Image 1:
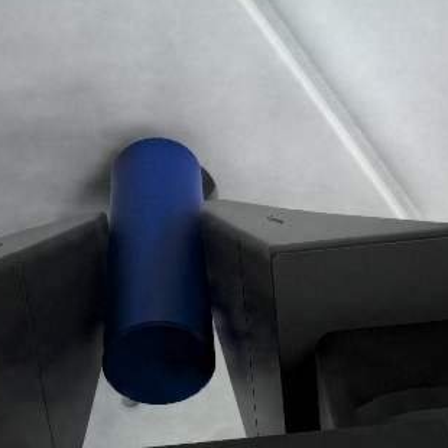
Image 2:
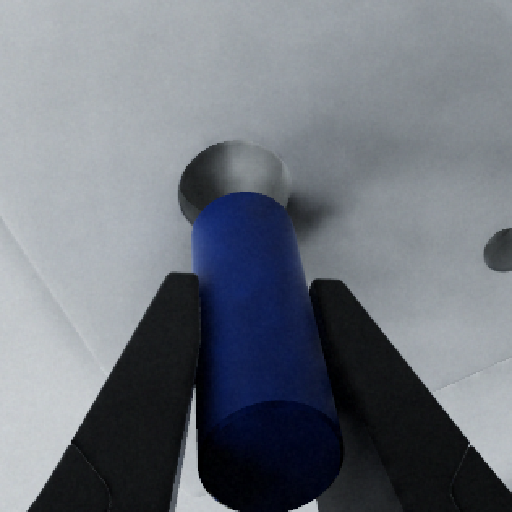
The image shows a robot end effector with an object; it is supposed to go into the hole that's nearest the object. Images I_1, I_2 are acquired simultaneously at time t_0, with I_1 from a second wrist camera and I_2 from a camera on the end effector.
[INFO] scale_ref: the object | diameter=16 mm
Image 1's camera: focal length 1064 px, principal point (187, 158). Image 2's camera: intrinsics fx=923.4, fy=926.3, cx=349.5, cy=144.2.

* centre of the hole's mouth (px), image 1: (170, 196)
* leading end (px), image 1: (156, 174)
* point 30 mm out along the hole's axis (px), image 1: (162, 301)
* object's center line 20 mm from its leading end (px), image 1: (157, 241)
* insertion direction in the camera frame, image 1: [0.03, -0.53, 0.85]
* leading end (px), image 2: (243, 236)
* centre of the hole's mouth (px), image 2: (235, 191)
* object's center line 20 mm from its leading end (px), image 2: (252, 309)
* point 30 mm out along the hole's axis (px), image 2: (262, 304)
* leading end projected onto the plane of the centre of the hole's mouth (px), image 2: (241, 228)
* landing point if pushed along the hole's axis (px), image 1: (157, 167)
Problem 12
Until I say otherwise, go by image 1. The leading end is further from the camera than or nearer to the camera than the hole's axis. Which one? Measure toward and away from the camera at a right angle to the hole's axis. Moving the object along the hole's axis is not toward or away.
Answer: nearer
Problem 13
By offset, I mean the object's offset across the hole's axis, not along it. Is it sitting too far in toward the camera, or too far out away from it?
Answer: Too far in toward the camera
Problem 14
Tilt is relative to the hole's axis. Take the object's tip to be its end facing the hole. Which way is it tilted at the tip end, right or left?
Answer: left
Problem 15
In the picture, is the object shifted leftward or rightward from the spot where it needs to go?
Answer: It's shifted leftward.
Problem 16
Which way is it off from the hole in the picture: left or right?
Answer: Left
